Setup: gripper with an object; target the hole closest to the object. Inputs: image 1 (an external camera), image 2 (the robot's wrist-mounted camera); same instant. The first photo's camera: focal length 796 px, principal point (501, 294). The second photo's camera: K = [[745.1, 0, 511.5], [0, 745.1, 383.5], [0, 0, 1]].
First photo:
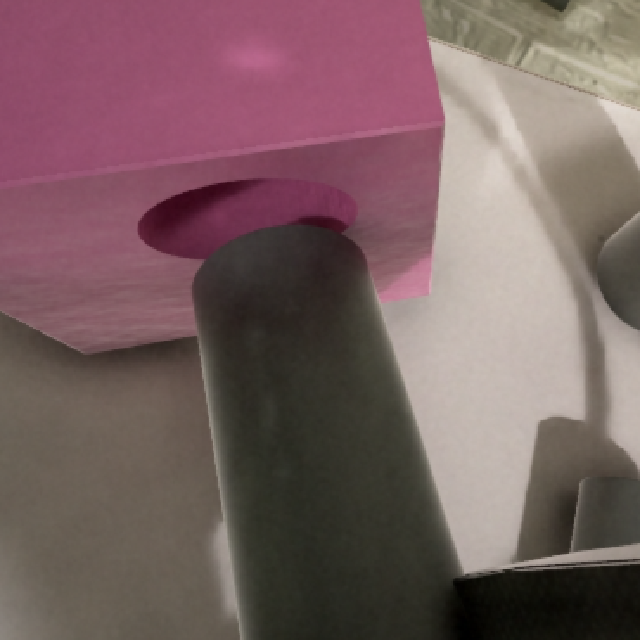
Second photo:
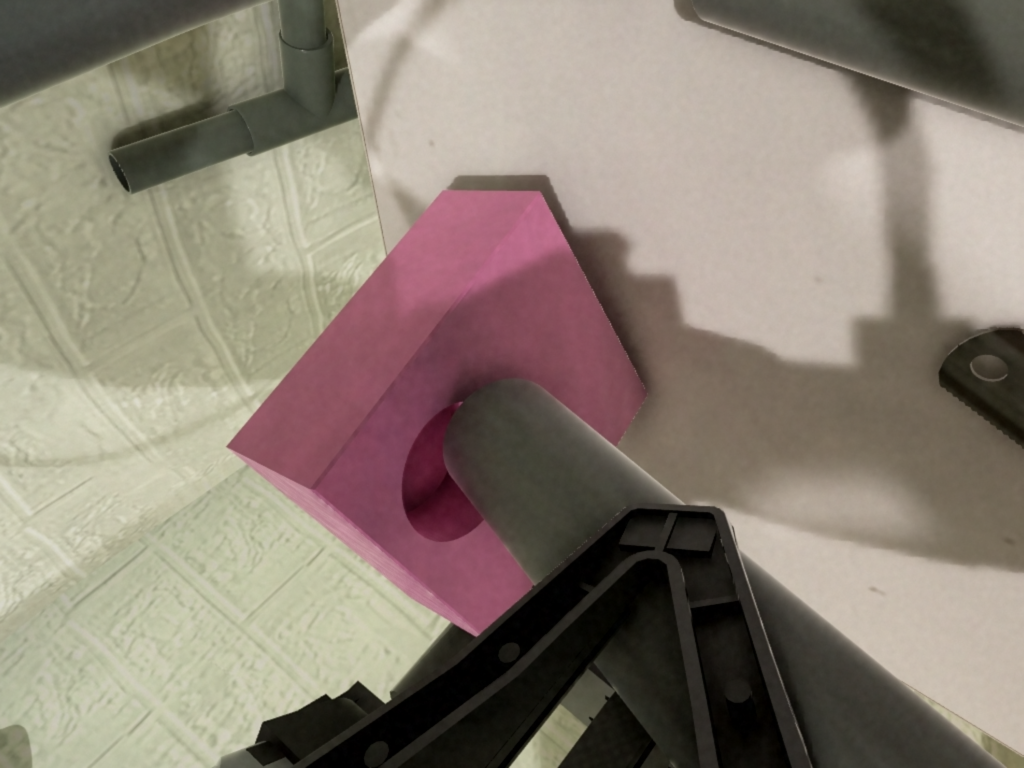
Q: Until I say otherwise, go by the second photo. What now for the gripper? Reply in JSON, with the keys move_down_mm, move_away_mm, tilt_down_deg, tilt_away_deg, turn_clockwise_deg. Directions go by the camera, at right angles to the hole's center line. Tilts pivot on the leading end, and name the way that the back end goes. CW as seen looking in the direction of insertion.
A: {"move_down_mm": 9.8, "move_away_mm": -1.9, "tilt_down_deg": -17, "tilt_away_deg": 14, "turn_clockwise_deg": 0}
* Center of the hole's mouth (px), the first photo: (252, 224)
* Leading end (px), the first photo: (282, 283)
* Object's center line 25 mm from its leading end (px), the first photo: (314, 422)
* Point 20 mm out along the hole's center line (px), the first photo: (271, 359)
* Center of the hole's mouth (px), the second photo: (459, 471)
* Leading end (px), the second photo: (501, 436)
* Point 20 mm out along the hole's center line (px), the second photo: (529, 498)
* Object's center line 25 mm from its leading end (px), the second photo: (561, 498)
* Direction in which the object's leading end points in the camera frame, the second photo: [-0.44, -0.38, 0.81]
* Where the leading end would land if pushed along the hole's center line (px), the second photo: (480, 429)
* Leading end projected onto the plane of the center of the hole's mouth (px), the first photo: (277, 244)

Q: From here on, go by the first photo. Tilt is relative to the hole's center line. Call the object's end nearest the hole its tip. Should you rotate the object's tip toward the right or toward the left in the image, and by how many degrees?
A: Toward the right, 3.0°

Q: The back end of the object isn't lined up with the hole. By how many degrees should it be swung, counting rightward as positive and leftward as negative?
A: -3.0°
